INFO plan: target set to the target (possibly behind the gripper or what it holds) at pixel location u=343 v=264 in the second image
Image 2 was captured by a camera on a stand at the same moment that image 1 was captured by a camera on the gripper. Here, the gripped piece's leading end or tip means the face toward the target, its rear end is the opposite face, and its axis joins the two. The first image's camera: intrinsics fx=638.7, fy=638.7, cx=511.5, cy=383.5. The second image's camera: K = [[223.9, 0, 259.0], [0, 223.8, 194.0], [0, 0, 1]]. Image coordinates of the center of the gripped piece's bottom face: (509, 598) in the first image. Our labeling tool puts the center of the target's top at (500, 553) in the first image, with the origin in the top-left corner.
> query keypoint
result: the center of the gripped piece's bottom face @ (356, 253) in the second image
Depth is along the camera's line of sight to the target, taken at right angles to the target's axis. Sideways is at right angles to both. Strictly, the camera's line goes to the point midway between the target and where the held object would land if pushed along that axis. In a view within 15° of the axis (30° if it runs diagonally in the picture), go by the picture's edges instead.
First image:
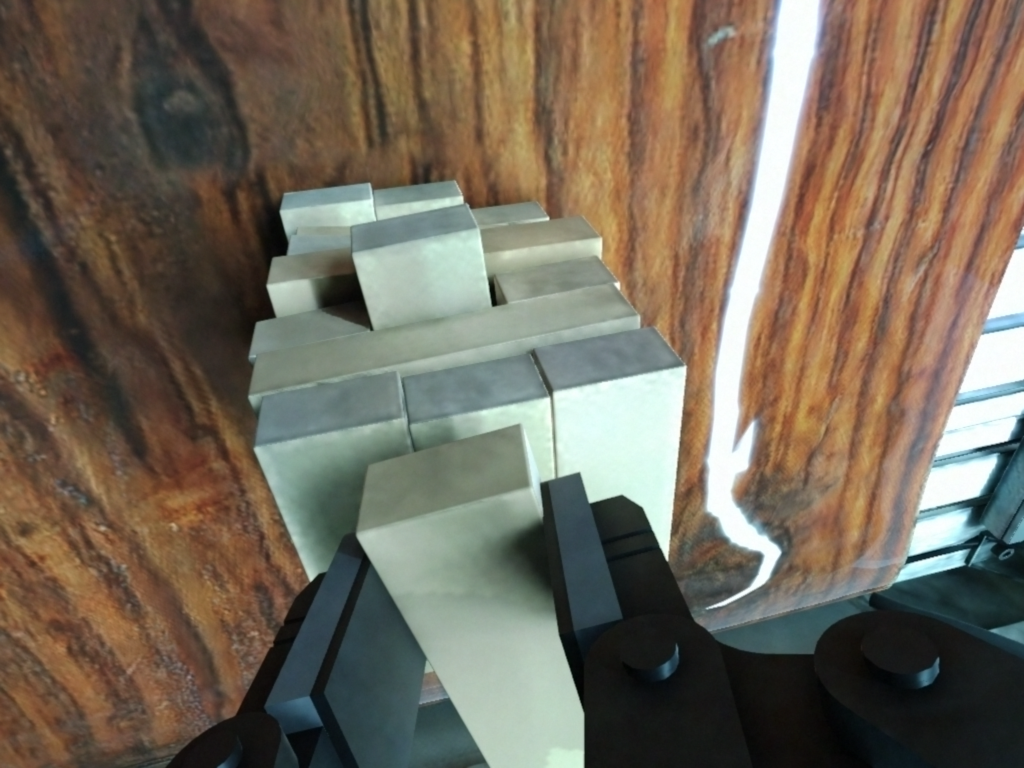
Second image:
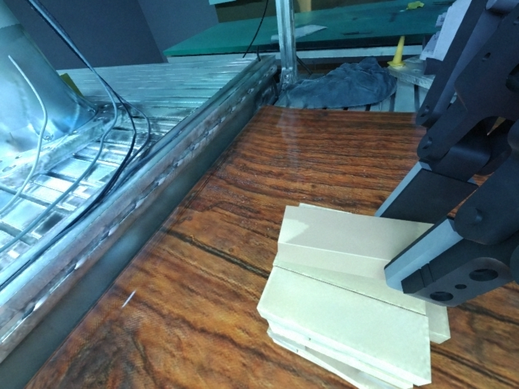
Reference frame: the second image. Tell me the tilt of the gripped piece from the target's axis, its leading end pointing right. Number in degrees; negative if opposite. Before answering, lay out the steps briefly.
Leading end at (356, 253)
10 mm back along its center line: (361, 240)
If it were straight, that would be at (359, 242)
The difference has a component of 1.4 px right
At about 2.41 px/mm, that's 1.4 / 2.41 = 0.6 mm
Its rear end leans asin(0.6 / 10) = 3° that way, so its leading end points left
Answer: -3
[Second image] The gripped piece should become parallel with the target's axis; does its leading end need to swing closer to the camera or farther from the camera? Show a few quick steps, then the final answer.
If it were straight, the gripped piece would be seen about 31° from end-on
It's seen about 39° from end-on
Its rear end leans 39 - 31 = 8° farther from the camera, so its leading end points closer to the camera
Answer: Farther
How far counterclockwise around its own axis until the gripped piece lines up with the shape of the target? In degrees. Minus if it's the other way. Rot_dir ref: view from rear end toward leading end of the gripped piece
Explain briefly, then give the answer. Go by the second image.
Across its leading end, its midline runs from (282, 240) to (443, 267)
Matched to the target, that would run from (285, 231) to (447, 280)
So it's rolled about 10° counterclockwise
Answer: -10
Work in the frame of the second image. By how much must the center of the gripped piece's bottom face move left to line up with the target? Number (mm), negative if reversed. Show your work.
Leading end at (356, 253), target at (343, 264)
Gap along the axis ≈ 14.1 mm
Pushed straight on, it lands at (353, 266)
Its miss has a component of 9.5 px right
Scale that way ≈ 2.04 px/mm
Offset = 9.5 / 2.04 = 4.7 mm
Answer: 4.7
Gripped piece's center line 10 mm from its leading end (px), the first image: (513, 646)
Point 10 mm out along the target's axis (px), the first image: (510, 594)
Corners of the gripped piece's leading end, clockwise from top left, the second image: (285, 223), (435, 245), (454, 293), (277, 260)
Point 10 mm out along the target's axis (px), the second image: (345, 255)
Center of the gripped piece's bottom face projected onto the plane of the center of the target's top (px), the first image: (494, 539)
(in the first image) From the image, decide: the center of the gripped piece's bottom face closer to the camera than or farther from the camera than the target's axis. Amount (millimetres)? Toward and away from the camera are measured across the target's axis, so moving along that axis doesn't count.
4.7 mm closer
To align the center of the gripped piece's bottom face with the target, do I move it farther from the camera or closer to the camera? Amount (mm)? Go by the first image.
4.7 mm farther
